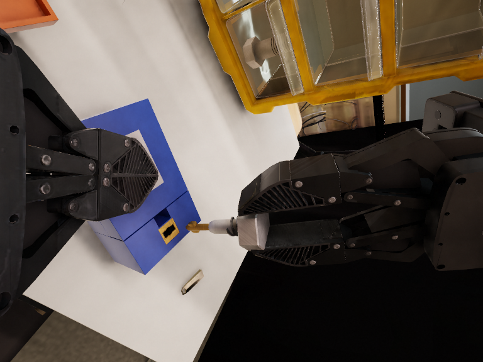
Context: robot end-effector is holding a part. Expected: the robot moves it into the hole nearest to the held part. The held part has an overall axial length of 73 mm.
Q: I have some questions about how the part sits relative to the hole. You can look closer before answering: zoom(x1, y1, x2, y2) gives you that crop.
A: zoom(140, 170, 240, 270)
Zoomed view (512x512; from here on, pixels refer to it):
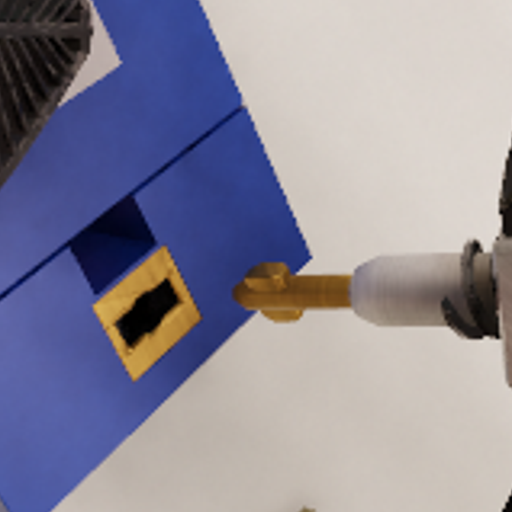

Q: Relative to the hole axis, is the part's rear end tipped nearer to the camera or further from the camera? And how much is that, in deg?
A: 12 degrees further

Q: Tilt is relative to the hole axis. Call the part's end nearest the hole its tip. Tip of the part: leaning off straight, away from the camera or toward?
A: Toward

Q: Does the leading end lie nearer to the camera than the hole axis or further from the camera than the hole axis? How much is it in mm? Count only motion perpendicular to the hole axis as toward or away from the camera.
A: 2 mm further

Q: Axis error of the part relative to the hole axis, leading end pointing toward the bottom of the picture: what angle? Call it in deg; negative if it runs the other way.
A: 11

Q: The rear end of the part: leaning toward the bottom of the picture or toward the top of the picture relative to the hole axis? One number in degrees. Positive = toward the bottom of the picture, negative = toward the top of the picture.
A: -11
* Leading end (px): (236, 293)
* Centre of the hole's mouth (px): (149, 312)
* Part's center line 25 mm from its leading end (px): (361, 290)
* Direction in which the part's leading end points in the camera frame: [-0.93, 0.08, 0.36]
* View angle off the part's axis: 56 degrees
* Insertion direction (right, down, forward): [-0.81, -0.03, 0.58]
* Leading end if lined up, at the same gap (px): (215, 328)
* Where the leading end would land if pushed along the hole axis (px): (170, 279)
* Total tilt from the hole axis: 16 degrees
